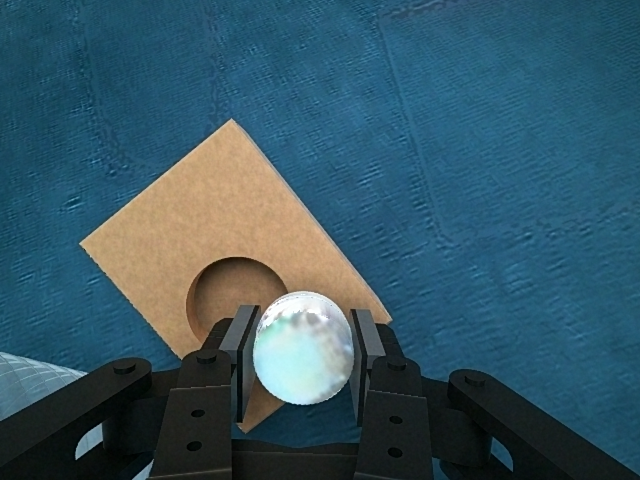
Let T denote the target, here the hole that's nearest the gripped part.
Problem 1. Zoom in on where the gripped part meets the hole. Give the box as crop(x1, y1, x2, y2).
crop(160, 80, 540, 460)
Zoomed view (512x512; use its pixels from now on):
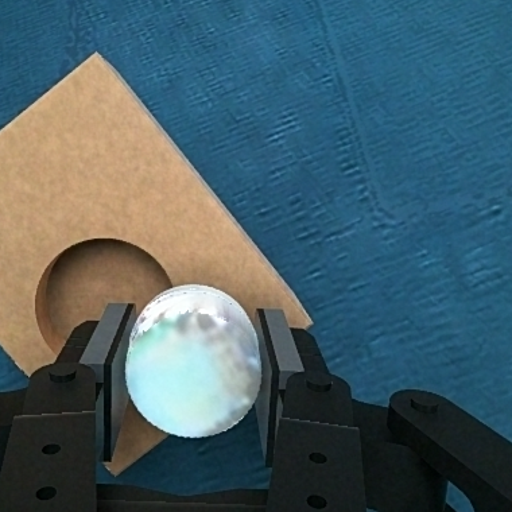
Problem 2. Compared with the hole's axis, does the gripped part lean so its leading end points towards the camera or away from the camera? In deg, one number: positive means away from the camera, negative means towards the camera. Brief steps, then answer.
If it were straight, the gripped part would be seen about 19° from end-on
It's seen about 21° from end-on
Its rear end leans 21 - 19 = 2° away from the camera, so its leading end points towards the camera
So: -2
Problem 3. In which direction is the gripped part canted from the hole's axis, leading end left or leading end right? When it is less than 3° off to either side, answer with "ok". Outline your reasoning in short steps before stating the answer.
Leading end at [194, 343]
10 mm back along its center line: [193, 358]
If it were straight, that would be at [193, 356]
The difference has a component of 0.7 px right
At about 4.16 px/mm, that's 0.7 / 4.16 = 0.2 mm
Its rear end leans asin(0.2 / 10) = 1° that way, so its leading end points left
So: ok
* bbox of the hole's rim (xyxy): [34, 238, 176, 376]
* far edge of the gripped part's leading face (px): [176, 398]
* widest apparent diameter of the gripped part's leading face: 122 px
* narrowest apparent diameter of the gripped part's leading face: 115 px
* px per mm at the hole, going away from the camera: 3.6
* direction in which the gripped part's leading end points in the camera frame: [-0.02, -0.16, 0.99]
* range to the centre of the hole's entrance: 16.4 cm
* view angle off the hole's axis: 18°
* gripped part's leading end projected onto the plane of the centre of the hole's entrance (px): [194, 332]
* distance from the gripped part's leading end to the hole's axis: 24.7 mm
